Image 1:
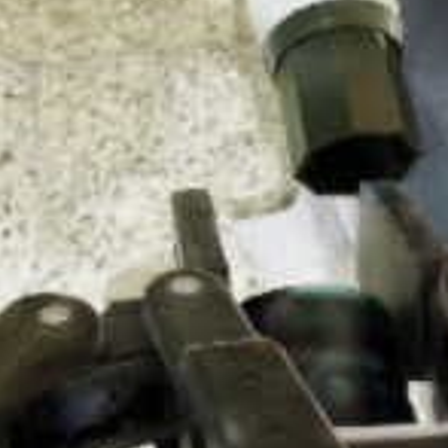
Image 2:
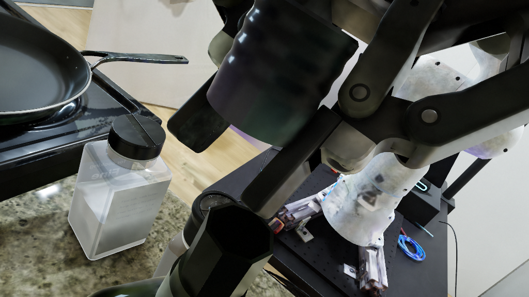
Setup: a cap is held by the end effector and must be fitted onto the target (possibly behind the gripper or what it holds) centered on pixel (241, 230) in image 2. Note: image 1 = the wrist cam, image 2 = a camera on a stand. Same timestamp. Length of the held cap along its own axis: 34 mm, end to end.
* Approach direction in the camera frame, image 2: [-0.43, 0.76, 0.49]
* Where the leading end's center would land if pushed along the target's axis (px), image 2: (212, 194)
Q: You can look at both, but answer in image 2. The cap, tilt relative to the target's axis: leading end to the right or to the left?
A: Left
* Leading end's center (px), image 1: (301, 331)
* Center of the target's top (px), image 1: (358, 165)
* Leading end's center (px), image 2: (252, 116)
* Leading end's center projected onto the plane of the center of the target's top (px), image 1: (274, 165)
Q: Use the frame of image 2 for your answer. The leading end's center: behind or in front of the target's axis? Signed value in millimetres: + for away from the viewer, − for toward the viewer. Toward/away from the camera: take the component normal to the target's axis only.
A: 9
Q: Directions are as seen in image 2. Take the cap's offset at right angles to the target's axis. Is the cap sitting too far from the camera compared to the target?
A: Yes
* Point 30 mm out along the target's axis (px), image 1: (389, 305)
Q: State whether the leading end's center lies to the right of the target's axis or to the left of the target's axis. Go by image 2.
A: Left
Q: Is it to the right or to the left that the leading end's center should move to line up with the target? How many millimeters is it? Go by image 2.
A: 15 mm right
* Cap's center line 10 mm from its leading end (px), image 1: (311, 383)
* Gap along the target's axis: 35 mm
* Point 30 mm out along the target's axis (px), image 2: (281, 164)
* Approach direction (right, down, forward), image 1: [-0.06, -0.84, 0.54]
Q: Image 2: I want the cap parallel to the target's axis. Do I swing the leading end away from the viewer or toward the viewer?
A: Away
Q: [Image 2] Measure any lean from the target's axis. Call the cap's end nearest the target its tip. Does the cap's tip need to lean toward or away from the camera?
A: It needs to lean away from the camera.
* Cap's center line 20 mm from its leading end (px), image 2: (286, 59)
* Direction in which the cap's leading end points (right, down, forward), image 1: [-0.04, -0.76, 0.65]
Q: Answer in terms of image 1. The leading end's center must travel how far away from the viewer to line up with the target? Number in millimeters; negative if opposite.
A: 6
